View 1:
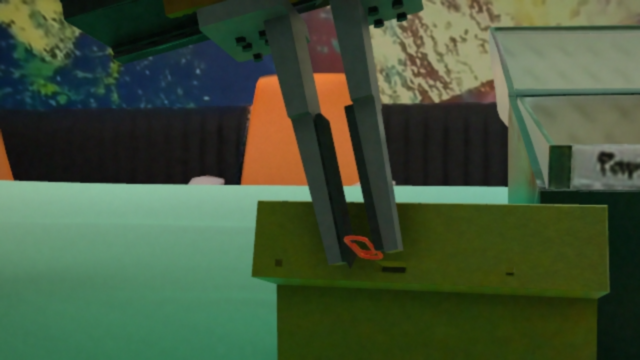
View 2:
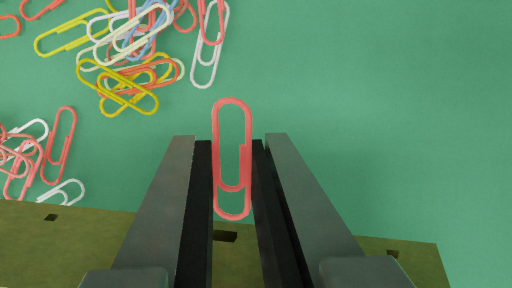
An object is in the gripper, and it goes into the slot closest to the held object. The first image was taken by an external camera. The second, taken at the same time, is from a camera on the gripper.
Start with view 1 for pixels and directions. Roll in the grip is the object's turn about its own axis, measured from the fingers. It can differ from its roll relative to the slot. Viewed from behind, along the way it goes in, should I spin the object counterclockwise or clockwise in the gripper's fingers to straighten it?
counterclockwise
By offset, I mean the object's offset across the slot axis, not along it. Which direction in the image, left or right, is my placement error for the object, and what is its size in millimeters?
Left, 4 mm
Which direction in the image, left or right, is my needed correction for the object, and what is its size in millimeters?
Right, 4 mm
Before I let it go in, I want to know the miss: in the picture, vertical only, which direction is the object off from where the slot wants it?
Up
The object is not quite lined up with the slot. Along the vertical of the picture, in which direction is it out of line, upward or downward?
Upward
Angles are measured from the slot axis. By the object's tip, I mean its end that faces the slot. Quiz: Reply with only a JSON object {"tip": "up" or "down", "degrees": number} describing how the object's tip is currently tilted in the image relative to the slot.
{"tip": "down", "degrees": 5.2}
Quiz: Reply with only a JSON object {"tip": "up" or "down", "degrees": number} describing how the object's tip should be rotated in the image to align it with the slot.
{"tip": "up", "degrees": 5.2}
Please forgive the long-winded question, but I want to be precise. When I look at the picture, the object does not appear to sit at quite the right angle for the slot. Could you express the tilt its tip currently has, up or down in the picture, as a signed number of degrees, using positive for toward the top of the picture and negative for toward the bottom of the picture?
-5.2°
